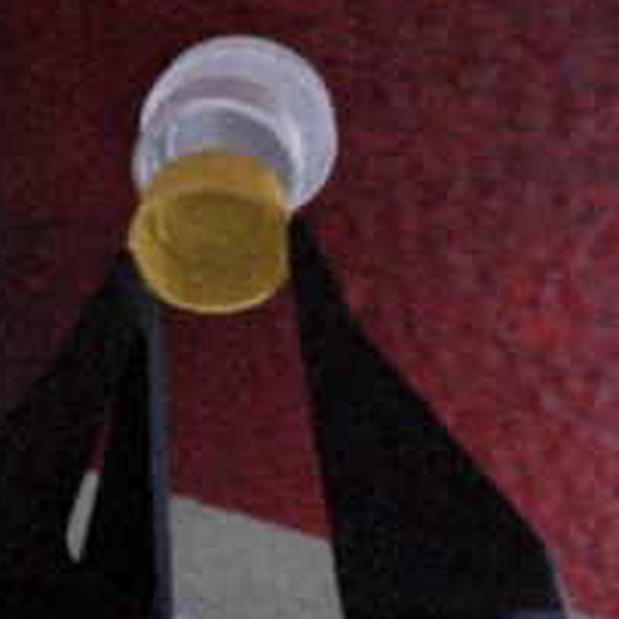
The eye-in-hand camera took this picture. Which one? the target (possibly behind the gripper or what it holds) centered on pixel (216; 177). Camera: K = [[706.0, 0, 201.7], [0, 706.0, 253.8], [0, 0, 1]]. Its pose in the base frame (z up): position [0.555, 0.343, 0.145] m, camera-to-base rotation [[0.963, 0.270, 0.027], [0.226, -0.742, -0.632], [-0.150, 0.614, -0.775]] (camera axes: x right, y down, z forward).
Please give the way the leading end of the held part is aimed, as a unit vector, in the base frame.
[-0.11, 0.00, -0.99]

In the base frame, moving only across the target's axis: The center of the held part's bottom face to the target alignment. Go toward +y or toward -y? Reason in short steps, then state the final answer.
Move to the right ≈ -1.3 mm, along [1.00, 0.04, 0.00]
Move away from the viewer ≈ -4.8 mm, along [0.04, -1.00, 0.00]
y: -1.3 × 0.04 + -4.8 × -1.0 = 4.7 mm
Answer: +y

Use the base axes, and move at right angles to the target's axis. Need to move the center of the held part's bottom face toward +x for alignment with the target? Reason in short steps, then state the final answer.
Move to the right ≈ -1.3 mm, along [1.00, 0.04, 0.00]
Move away from the viewer ≈ -4.8 mm, along [0.04, -1.00, 0.00]
x: -1.3 × 1.0 + -4.8 × 0.04 = -1.5 mm
Answer: No

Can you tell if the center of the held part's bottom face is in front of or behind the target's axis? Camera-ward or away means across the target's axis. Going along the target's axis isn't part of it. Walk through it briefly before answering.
Leading end at [214, 210], target at [216, 177]
Gap along the axis ≈ 4.8 mm
Pushed straight on, it lands at [217, 197]
Its miss has a component of 19.5 px away from the viewer
Scale that way ≈ 4.06 px/mm
Offset = 19.5 / 4.06 = 4.8 mm
Answer: Behind

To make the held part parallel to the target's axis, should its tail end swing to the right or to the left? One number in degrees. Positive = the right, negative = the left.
-6
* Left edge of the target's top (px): [132, 156]
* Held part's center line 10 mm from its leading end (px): [212, 241]
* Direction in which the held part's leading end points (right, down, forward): [0.05, -0.64, 0.77]
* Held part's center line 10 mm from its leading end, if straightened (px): [207, 240]
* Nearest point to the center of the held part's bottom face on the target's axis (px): [212, 190]
